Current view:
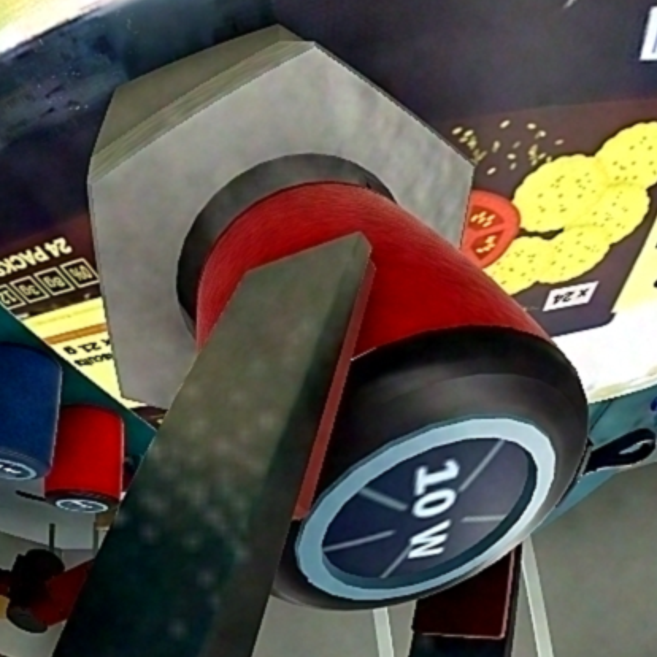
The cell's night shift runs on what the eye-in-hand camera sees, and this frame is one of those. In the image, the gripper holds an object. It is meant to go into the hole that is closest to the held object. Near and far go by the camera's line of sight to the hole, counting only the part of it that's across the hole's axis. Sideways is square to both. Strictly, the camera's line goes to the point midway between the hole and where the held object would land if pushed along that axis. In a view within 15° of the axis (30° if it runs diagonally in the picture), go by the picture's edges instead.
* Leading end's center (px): (317, 295)
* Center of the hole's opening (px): (301, 275)
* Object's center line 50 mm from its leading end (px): (368, 394)
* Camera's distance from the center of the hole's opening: 16.3 cm
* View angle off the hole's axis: 32.7°
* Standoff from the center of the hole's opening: 7.2 mm
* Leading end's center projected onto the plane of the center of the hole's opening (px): (309, 285)
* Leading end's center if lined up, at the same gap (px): (309, 284)
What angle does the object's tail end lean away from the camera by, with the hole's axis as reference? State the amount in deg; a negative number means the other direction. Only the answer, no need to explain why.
-5.4
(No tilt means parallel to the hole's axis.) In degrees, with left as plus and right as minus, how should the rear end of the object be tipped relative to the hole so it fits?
-6.1°
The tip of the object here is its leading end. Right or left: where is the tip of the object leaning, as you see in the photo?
right
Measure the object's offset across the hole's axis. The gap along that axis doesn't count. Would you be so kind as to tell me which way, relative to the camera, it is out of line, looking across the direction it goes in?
Away from the camera
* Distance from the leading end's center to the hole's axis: 5.1 mm
